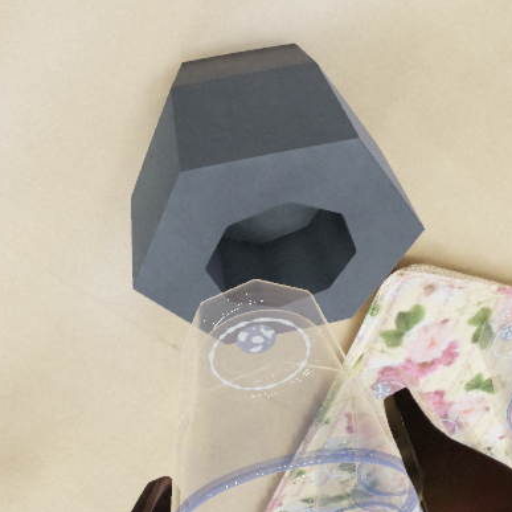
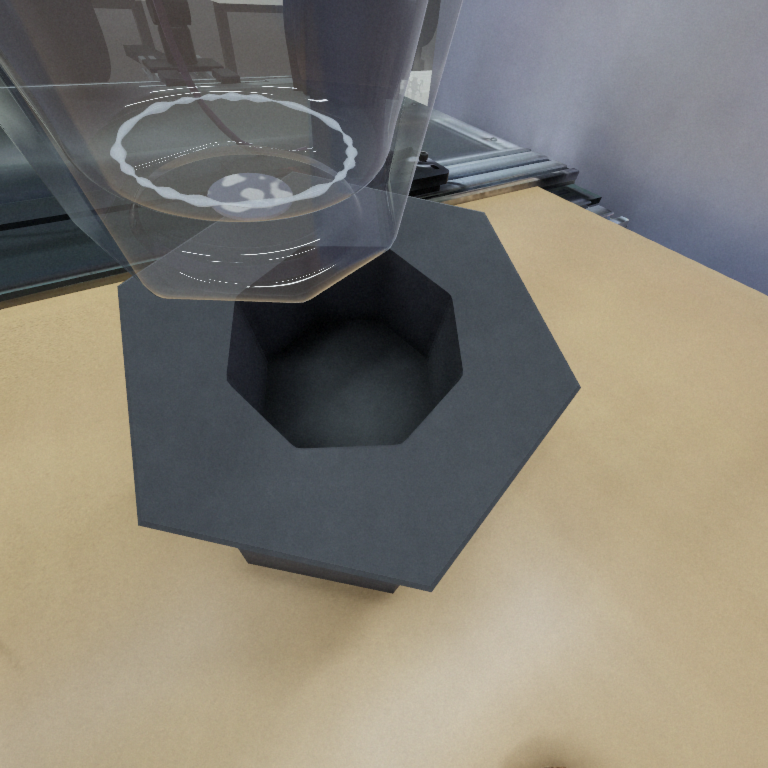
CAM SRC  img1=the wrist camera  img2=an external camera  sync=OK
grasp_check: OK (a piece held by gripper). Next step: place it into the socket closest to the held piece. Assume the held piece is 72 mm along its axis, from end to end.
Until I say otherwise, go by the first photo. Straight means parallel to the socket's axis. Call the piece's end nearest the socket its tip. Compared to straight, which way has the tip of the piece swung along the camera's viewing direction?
Away from the camera

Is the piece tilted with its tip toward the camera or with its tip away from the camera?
It's tilted 12.2° with its tip away from the camera.

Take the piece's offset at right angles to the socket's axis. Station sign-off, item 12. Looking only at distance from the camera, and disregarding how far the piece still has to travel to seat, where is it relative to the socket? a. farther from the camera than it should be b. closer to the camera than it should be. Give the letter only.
b

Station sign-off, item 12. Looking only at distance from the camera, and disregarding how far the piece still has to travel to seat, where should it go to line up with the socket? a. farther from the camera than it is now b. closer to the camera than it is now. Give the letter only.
a
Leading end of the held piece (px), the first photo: (255, 334)
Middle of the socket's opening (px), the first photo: (282, 260)
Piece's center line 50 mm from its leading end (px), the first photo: (283, 457)
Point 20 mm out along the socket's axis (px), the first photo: (294, 301)
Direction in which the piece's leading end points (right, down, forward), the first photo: [-0.13, -0.55, 0.82]
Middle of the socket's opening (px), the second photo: (347, 335)
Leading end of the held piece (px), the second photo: (253, 209)
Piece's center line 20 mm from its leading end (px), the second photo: (226, 58)
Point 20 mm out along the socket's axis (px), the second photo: (344, 283)
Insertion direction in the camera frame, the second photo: [-0.07, 0.38, 0.92]
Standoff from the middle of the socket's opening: 32 mm
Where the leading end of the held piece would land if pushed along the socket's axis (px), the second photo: (285, 313)
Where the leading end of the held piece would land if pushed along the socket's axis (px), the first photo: (240, 264)
